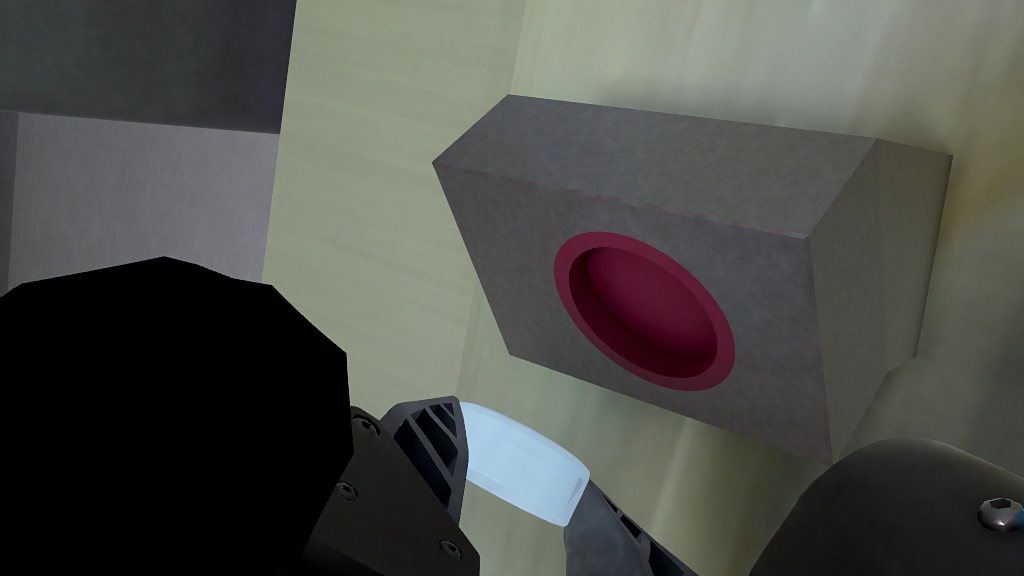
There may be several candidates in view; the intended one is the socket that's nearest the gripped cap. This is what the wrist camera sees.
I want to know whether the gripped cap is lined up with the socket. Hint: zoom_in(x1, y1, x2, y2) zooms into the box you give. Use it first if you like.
zoom_in(430, 116, 890, 576)
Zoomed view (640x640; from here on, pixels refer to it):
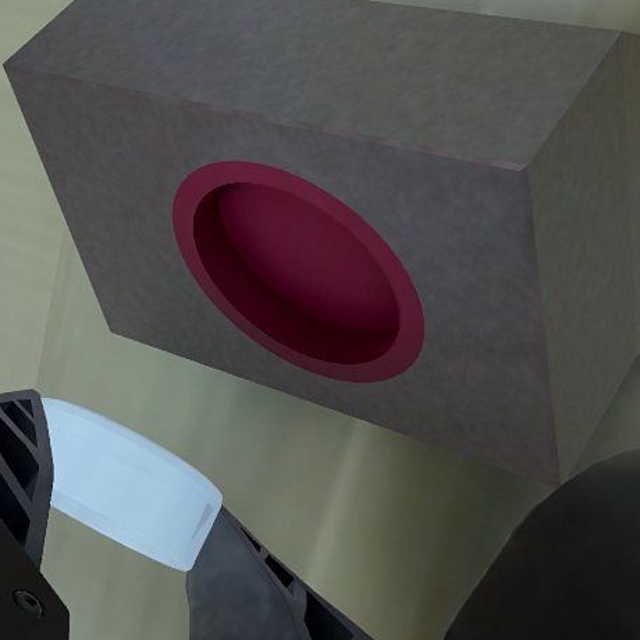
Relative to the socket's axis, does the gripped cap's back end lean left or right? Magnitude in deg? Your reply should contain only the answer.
Right, 11°
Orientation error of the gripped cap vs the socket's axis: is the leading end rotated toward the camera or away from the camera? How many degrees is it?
Toward, 16°
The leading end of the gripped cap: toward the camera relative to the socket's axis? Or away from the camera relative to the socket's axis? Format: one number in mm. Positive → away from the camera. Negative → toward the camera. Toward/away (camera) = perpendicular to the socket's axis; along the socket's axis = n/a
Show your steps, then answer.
Leading end at (131, 445), socket at (291, 276)
Gap along the axis ≈ 30.4 mm
Pushed straight in, it lands at (238, 313)
Its miss has a component of 61.9 px away from the camera
Scale that way ≈ 3.4 px/mm
Offset = 61.9 / 3.4 = 18.2 mm
=> 18.2
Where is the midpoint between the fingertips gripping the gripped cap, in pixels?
(116, 455)
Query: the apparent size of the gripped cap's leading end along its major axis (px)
211 px
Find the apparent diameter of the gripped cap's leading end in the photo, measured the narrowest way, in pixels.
30 px
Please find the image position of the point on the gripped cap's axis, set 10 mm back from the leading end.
(100, 504)
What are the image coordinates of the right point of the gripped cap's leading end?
(224, 496)
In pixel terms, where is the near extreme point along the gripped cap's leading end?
(146, 435)
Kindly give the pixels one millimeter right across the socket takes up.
6.6
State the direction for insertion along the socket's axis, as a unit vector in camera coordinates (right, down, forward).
[0.59, -0.63, 0.50]
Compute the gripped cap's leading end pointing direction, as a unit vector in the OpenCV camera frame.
[0.47, -0.84, 0.27]
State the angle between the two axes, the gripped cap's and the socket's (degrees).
19°
